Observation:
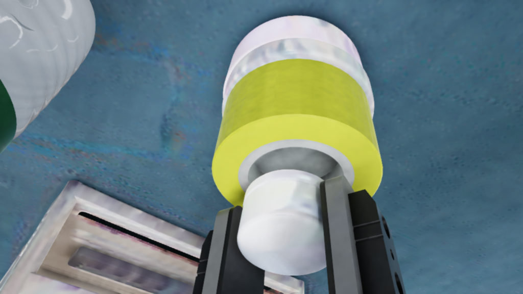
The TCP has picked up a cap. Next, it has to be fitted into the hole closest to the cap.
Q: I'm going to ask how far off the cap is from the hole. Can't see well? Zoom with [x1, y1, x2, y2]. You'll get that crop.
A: [220, 100, 380, 260]
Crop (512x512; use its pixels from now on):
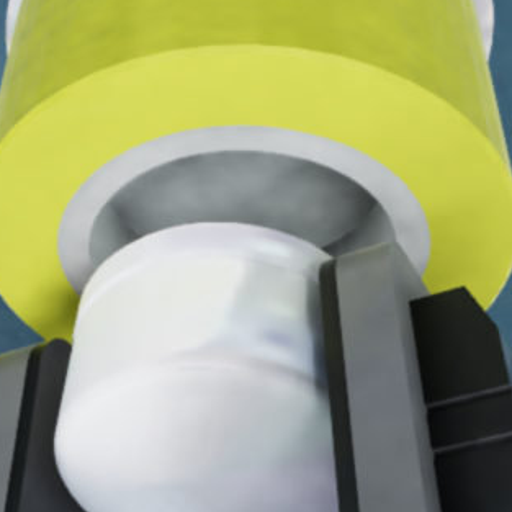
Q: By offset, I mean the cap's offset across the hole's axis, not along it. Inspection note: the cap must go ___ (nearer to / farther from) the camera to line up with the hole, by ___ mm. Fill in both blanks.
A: Nearer to, 4 mm
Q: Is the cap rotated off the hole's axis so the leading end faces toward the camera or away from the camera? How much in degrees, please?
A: away, 6°
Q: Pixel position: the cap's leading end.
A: [223, 322]
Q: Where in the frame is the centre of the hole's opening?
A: [240, 255]
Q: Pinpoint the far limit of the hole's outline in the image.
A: [238, 344]
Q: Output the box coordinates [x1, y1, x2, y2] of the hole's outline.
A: [90, 150, 396, 342]
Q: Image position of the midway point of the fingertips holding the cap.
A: [224, 400]
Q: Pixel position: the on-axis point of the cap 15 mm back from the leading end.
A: [217, 442]
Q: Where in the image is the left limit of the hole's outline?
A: [88, 252]
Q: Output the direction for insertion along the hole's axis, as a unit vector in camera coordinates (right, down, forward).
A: [0.07, -0.71, 0.70]
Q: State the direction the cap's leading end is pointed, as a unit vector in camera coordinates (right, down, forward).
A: [0.10, -0.64, 0.76]
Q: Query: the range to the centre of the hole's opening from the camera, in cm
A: 11.9 cm
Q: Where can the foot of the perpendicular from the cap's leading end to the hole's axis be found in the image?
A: [240, 296]
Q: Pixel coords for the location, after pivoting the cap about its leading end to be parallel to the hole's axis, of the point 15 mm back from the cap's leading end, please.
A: [220, 451]
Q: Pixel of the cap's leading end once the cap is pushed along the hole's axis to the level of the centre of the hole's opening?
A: [224, 281]
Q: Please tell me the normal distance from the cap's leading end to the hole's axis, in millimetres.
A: 5 mm
